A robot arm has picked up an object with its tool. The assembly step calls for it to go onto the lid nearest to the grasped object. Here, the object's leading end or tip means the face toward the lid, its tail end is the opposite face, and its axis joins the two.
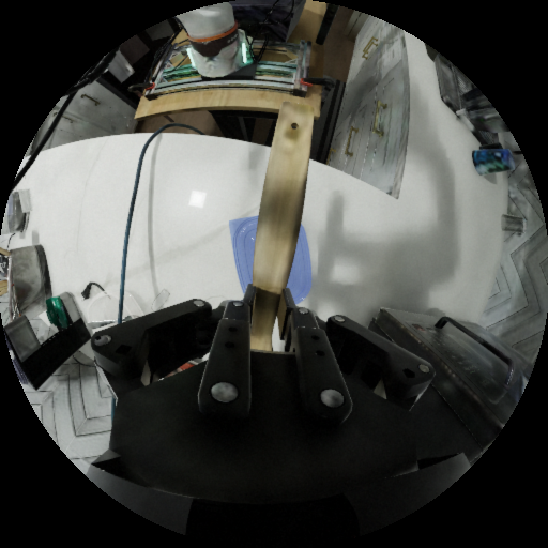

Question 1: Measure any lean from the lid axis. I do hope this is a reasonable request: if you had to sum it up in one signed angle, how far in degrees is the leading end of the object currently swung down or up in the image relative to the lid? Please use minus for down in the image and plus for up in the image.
+5°
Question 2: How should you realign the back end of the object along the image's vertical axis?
Tilt it up
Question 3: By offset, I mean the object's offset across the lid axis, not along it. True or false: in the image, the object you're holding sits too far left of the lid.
True
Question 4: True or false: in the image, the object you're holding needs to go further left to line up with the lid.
False
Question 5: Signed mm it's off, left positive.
16.0 mm
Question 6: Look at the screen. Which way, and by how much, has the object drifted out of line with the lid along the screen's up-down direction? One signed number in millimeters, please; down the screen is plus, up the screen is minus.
-17.6 mm
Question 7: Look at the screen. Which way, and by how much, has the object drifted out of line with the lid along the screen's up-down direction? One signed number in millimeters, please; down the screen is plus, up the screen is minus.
-17.6 mm
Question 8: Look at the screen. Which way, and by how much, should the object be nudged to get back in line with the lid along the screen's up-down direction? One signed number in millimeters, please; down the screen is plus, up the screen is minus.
+17.6 mm
